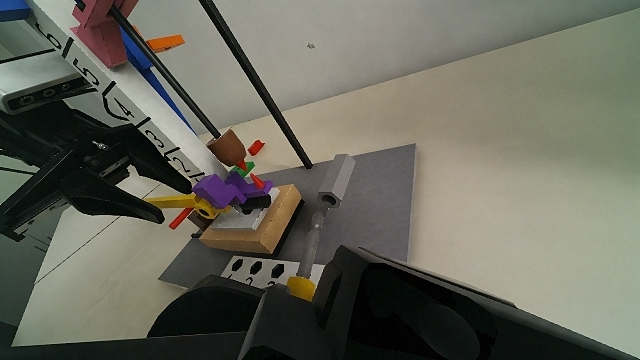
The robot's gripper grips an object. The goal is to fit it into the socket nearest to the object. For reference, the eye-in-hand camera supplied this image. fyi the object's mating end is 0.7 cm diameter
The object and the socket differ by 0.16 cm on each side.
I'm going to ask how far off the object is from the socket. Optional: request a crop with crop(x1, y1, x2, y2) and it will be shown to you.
crop(260, 170, 360, 270)
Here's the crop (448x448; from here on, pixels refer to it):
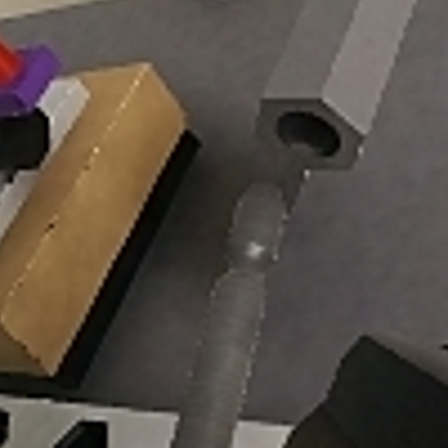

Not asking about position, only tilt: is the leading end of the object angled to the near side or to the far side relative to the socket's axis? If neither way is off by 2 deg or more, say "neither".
Far side

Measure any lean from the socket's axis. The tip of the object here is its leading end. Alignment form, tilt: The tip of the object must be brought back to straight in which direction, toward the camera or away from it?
The tip must be brought back 4° toward the camera.

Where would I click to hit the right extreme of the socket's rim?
x=339, y=148

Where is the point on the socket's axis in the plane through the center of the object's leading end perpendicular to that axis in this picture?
x=286, y=185

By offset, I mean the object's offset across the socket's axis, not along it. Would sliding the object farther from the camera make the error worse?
Yes

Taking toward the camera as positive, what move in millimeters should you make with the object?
3.2 mm

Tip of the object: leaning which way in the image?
Left

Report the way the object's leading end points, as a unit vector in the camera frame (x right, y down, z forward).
[0.20, -0.68, 0.70]

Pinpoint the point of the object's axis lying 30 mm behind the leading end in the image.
x=217, y=381

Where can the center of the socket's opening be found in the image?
x=307, y=135

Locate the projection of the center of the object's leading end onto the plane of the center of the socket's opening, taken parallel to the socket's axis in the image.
x=287, y=140

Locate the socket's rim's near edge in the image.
x=316, y=115
